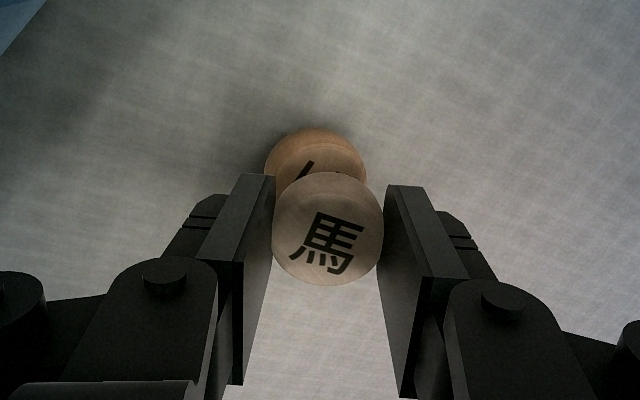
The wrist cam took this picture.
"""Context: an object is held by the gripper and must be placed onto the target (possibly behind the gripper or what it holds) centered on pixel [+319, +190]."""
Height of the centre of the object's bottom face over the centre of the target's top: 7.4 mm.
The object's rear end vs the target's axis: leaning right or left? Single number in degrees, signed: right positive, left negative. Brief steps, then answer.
Leading end at [327, 217]
10 mm back along its center line: [326, 243]
If it were straight, that would be at [338, 243]
The difference has a component of 10.9 px left
At about 4.73 px/mm, that's 10.9 / 4.73 = 2.3 mm
Its rear end leans asin(2.3 / 10) = 13° that way, so its leading end points right
=> -13
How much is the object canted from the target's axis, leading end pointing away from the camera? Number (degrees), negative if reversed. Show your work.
Leading end at [327, 217]
10 mm back along its center line: [326, 243]
If it were straight, that would be at [338, 243]
The difference has a component of 4.4 px toward the camera
At about 3.59 px/mm, that's 4.4 / 3.59 = 1.2 mm
Its rear end leans asin(1.2 / 10) = 7° that way, so its leading end points away from the camera
=> 7
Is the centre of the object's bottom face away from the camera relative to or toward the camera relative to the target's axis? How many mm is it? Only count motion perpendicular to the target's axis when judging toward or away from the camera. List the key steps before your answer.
Leading end at [327, 217], target at [319, 190]
Gap along the axis ≈ 7.4 mm
Pushed straight on, it lands at [320, 200]
Its miss has a component of 8.9 px away from the camera
Scale that way ≈ 3.41 px/mm
Offset = 8.9 / 3.41 = 2.6 mm
=> 2.6 mm away
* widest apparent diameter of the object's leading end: 107 px
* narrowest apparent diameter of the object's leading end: 89 px
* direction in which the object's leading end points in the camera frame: [0.03, -0.51, 0.86]
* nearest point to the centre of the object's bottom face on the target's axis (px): [326, 207]
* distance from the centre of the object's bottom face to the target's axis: 2.7 mm
